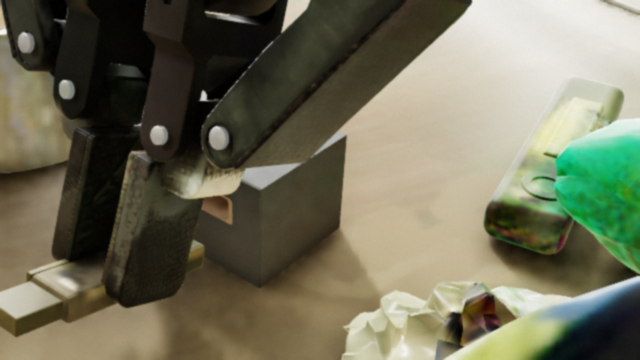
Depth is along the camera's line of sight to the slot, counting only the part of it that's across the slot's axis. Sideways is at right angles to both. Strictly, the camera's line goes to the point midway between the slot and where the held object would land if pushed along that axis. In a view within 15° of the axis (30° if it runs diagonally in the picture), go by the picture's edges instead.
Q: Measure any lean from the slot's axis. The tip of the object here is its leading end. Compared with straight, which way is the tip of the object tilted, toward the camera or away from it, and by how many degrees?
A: Away from the camera, 9°

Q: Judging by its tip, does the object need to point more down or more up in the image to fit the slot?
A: up

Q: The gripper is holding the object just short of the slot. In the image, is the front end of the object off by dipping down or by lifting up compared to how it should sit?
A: down

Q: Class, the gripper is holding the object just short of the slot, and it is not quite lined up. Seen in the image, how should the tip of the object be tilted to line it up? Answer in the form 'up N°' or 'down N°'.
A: up 10°

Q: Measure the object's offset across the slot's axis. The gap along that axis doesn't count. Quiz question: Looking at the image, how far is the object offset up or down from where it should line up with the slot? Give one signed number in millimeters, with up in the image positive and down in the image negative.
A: -7.3 mm

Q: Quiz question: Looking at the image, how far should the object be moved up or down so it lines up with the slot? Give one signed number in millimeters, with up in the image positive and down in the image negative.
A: +7.3 mm

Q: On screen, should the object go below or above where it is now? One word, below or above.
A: above

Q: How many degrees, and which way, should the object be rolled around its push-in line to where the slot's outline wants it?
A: 3° clockwise.

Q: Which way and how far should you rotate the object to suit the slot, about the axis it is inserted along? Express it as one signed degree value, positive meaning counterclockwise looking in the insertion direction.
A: -3°

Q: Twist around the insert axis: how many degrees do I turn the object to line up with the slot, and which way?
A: 3°, clockwise
